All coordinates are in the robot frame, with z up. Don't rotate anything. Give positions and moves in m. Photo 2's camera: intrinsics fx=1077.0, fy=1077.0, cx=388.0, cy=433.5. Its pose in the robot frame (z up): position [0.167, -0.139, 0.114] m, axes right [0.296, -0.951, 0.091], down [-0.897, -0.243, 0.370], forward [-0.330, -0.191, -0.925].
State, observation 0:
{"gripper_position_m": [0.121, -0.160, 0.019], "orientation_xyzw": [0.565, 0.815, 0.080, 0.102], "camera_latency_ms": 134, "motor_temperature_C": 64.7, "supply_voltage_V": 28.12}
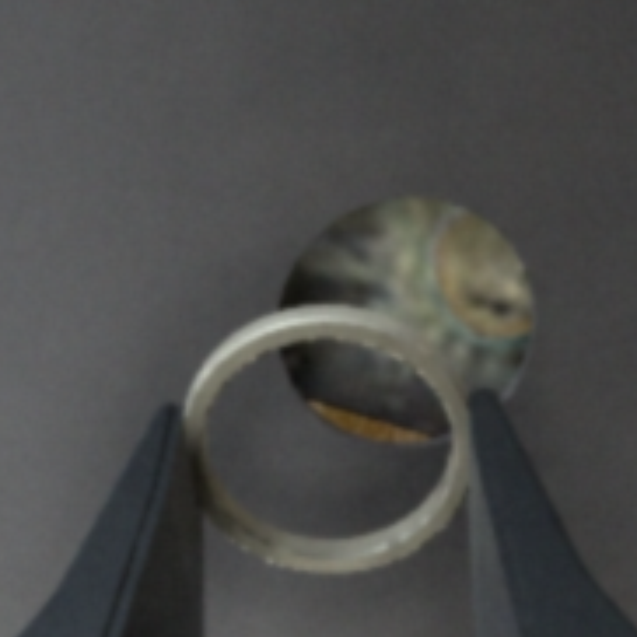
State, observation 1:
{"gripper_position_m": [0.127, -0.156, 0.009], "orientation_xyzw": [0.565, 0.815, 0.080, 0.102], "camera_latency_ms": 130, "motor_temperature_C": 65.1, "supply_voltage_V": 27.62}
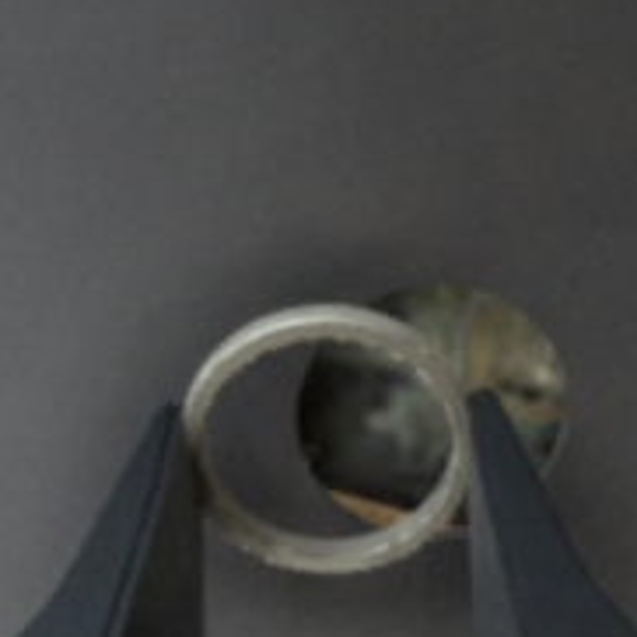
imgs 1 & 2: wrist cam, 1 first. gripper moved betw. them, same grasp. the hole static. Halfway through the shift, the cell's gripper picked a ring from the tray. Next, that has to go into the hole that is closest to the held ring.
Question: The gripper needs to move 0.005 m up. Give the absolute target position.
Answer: [0.127, -0.156, 0.014]
